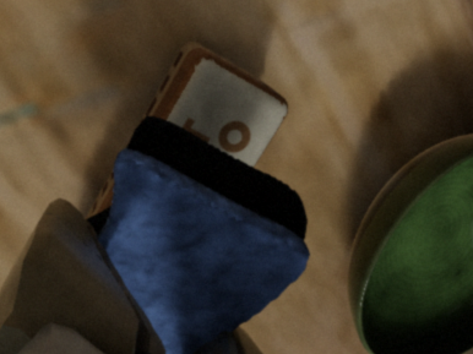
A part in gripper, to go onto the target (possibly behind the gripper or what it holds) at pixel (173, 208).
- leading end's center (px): x=161, y=240
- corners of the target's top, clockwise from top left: x=204, y=60, x=289, y=109, x=146, y=321, x=69, y=289
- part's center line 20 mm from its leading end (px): x=150, y=267
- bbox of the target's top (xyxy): [69, 60, 289, 321]
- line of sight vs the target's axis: 28.0°
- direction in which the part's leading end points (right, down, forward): [0.26, -0.33, 0.91]
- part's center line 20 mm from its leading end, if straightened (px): x=164, y=266
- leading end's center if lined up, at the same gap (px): x=180, y=249
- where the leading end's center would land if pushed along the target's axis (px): x=156, y=200
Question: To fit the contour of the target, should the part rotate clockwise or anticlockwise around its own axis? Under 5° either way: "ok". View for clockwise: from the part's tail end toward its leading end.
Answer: ok
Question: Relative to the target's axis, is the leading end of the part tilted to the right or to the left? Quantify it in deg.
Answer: 16.5° right
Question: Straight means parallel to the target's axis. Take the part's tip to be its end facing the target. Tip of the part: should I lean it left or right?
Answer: Left.
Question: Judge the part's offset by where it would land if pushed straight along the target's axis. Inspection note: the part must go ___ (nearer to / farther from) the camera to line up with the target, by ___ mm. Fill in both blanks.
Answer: Farther from, 6.3 mm
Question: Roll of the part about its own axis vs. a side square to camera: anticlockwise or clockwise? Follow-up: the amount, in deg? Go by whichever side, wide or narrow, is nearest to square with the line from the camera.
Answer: 11.1° clockwise
